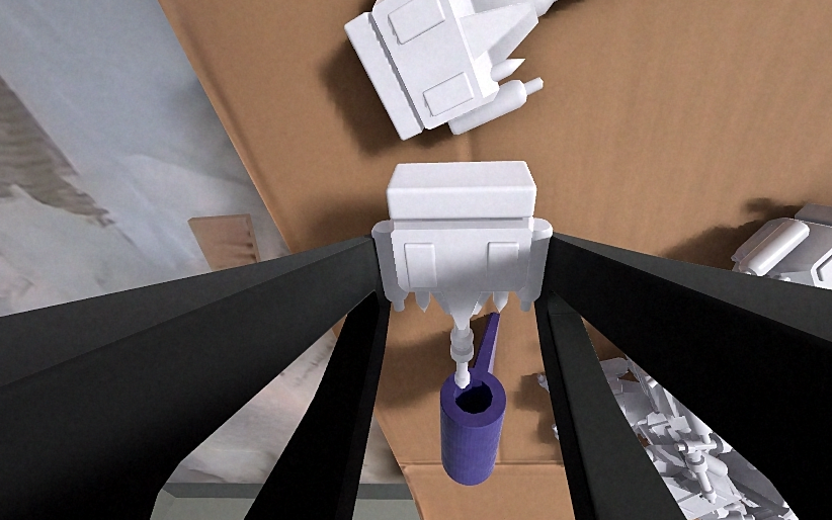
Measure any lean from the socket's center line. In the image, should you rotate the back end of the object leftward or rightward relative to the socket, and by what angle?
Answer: Rightward, 2°
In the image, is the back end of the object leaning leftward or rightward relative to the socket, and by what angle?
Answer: Leftward, 2°
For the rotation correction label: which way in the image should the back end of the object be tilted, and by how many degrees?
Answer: Right, 2°
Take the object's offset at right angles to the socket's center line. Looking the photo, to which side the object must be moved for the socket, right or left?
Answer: Right
